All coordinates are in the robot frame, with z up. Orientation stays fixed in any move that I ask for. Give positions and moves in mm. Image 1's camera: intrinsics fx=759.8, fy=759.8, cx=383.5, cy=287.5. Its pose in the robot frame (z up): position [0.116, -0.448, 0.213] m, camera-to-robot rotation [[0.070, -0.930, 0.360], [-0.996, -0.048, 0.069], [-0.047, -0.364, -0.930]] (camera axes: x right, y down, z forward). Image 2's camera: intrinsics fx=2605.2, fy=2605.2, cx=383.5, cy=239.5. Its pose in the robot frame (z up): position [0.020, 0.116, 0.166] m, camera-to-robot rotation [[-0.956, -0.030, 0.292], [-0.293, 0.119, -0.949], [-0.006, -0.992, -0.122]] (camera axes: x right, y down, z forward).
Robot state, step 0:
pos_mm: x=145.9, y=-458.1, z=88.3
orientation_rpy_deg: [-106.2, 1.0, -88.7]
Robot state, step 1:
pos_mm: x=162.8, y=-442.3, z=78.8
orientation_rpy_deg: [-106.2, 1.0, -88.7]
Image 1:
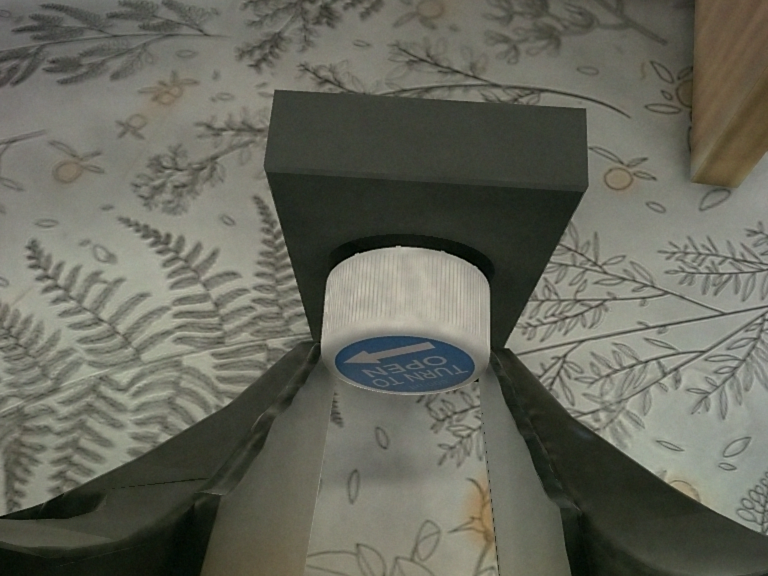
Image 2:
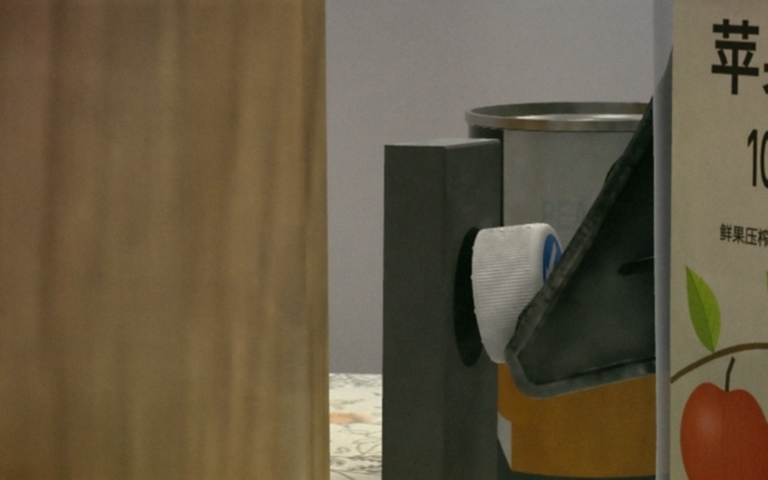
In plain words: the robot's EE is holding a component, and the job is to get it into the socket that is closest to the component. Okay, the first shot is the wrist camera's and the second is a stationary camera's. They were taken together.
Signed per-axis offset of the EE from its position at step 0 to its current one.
x=16.9, y=15.8, z=-9.5
